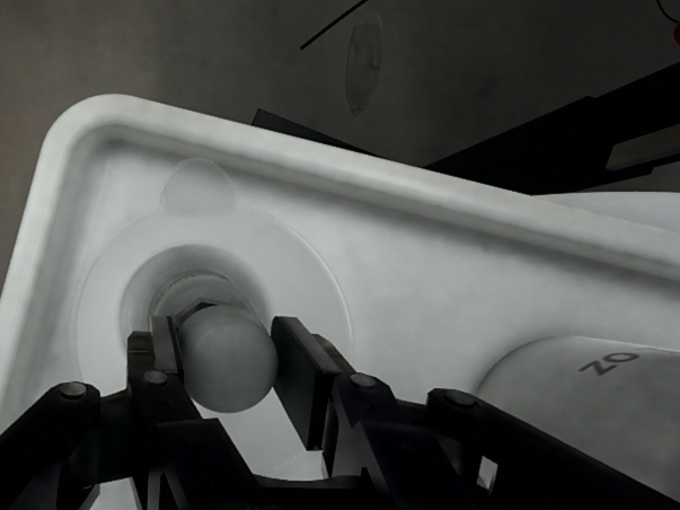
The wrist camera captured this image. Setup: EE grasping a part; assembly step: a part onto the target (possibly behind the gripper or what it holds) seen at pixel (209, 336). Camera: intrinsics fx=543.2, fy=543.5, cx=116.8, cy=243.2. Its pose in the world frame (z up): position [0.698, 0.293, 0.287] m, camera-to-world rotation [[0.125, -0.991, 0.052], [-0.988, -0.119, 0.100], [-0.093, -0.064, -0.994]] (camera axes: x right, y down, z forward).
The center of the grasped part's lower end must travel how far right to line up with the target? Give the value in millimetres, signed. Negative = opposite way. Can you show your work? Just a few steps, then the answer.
Leading end at [222, 355], target at [209, 336]
Gap along the axis ≈ 5.1 mm
Pushed straight on, it lands at [220, 353]
Its miss has a component of 10.7 px right
Scale that way ≈ 3.24 px/mm
Offset = 10.7 / 3.24 = 3.3 mm
=> -3.3
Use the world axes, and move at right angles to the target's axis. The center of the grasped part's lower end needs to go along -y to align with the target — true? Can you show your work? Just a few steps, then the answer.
Move right ≈ -3.3 mm, along [0.13, -0.99, 0.00]
Move toward the bottom of the picture ≈ -5.1 mm, along [-0.99, -0.13, 0.00]
y: -3.3 × -0.99 + -5.1 × -0.13 = 3.9 mm
=> no
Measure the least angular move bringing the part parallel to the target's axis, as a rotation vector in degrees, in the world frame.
[-6, 7, 0]
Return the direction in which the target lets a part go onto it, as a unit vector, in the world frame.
[0.00, 0.00, -1.00]
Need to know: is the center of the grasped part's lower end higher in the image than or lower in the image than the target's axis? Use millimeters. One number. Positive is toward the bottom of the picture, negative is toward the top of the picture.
5.1
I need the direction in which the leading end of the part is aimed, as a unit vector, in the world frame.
[0.13, 0.11, -0.99]
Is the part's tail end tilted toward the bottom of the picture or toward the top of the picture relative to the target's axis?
down
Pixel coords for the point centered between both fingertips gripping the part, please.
[219, 346]
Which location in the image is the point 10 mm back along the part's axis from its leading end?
[228, 365]
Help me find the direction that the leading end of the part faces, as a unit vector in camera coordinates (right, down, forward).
[0.00, -0.07, 1.00]
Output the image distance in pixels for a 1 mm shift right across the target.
3.2
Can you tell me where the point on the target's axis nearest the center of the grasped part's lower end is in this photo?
[210, 338]
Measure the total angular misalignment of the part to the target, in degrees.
10 degrees
